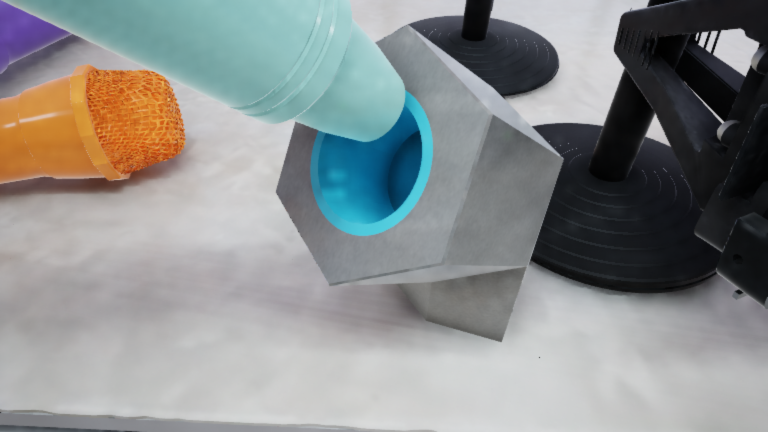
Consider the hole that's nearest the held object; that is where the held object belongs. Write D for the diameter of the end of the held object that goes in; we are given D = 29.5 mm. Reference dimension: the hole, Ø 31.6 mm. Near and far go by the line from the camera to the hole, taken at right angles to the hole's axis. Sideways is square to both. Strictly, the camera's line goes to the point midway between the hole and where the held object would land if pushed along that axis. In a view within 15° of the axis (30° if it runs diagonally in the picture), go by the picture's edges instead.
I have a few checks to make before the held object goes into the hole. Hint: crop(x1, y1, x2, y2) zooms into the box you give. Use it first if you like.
crop(200, 0, 530, 330)
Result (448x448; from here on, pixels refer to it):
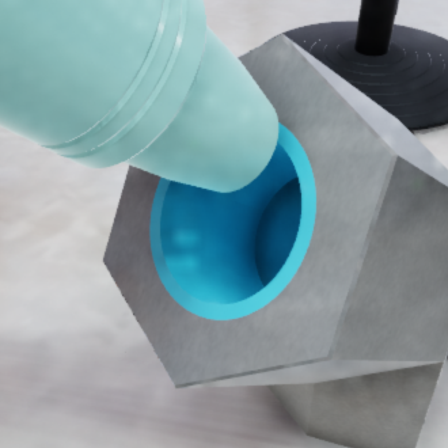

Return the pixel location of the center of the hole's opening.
[225, 215]

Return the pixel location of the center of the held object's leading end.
[241, 147]

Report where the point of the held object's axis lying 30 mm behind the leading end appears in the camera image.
[107, 57]

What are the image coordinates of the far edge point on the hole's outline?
[166, 191]

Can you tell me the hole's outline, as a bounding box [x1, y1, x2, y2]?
[160, 128, 301, 304]

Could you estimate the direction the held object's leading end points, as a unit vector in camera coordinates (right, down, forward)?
[0.60, 0.24, 0.77]

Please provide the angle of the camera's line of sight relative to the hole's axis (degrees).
39.8°

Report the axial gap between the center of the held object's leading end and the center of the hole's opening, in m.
0.003 m

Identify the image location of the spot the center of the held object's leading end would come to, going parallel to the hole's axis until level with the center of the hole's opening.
[251, 152]

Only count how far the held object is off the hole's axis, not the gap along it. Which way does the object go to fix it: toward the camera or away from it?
Away from the camera, 1 mm.

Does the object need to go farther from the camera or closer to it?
Farther from the camera, by 1 mm.

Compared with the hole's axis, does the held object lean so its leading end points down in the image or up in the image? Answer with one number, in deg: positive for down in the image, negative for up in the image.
7.4

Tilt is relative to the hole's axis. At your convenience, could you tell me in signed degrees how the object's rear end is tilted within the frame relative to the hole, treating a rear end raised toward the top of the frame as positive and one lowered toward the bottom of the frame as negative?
+7.4°

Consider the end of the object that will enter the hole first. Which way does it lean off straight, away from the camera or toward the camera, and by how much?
Toward the camera, 5.0°

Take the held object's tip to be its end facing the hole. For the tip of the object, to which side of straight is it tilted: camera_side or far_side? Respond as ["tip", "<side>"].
["tip", "camera_side"]
